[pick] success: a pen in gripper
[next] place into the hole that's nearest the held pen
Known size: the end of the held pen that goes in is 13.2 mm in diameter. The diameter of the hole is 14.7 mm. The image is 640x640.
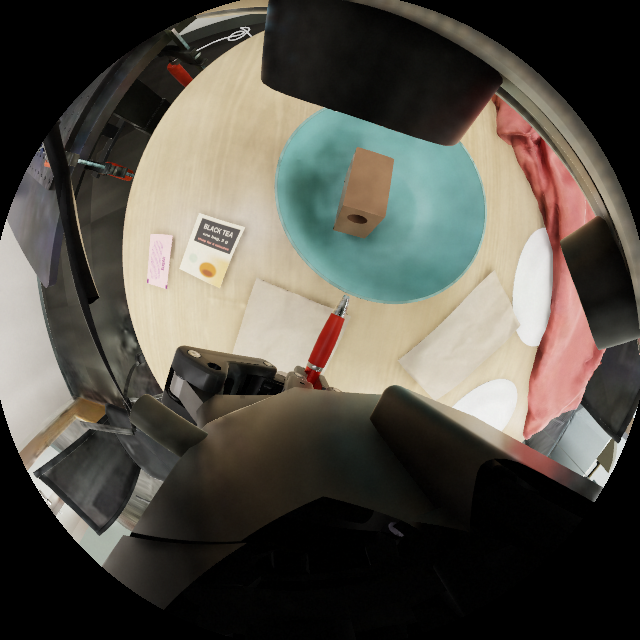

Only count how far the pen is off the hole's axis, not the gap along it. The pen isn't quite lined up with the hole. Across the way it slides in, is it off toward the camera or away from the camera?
away
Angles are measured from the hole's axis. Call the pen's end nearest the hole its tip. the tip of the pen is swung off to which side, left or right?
right
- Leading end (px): (347, 295)
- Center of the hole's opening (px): (357, 219)
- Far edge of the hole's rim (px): (356, 223)
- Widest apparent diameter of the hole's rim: 21 px
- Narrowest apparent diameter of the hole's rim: 8 px
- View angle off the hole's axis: 66°
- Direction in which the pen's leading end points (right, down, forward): [0.41, -0.91, -0.07]
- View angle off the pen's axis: 86°
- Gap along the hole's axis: 55.2 mm
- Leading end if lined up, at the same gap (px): (340, 293)
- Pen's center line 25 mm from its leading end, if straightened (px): (338, 331)
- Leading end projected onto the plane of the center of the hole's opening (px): (363, 222)
